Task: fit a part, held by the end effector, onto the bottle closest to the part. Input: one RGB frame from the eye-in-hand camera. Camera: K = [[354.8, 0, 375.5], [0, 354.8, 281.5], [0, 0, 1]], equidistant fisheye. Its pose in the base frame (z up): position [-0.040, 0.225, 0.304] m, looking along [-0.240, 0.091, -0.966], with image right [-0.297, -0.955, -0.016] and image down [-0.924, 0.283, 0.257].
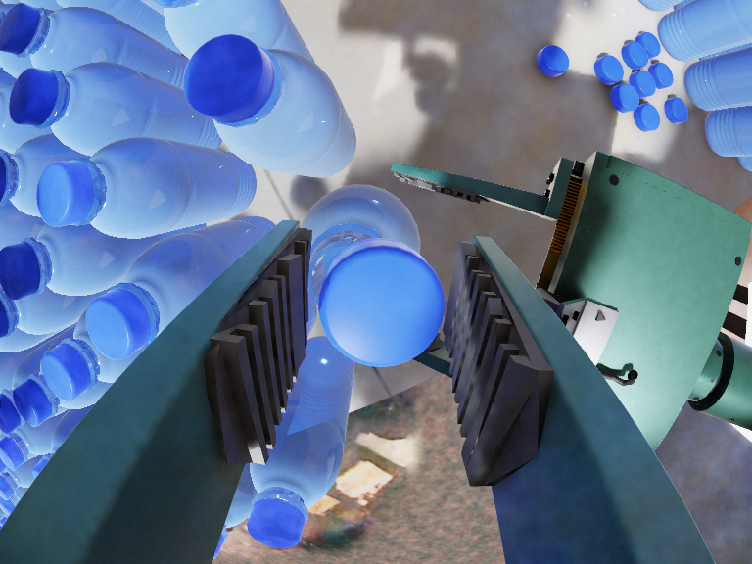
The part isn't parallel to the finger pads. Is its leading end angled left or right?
left
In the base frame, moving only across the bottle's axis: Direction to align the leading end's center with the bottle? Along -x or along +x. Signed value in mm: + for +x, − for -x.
2.6
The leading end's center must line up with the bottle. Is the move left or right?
left
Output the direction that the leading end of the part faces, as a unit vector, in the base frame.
[-0.02, 0.08, -1.00]
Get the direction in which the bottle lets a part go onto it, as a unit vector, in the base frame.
[0.00, 0.00, -1.00]
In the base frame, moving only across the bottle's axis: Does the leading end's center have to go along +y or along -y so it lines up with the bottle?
+y
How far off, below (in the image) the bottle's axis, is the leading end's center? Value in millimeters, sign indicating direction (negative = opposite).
-0.4
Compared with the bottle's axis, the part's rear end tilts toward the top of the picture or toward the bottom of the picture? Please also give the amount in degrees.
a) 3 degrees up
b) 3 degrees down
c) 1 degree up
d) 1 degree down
a
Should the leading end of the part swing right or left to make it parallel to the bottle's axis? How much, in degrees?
4 degrees right
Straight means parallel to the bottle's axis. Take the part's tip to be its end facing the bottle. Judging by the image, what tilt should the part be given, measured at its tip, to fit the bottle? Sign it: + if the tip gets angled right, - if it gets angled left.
4°
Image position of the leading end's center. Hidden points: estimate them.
[379, 295]
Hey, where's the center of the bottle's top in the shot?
[346, 280]
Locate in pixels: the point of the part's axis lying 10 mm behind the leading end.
[381, 306]
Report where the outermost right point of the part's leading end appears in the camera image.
[435, 294]
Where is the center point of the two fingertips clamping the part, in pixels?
[382, 280]
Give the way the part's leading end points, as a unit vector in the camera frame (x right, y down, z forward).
[-0.05, -0.21, 0.98]
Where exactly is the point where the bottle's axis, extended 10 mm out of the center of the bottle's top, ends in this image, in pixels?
[343, 289]
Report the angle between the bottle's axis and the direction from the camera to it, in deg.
16
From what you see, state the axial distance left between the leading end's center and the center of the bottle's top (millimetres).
17.0
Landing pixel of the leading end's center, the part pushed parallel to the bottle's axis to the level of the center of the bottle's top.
[379, 278]
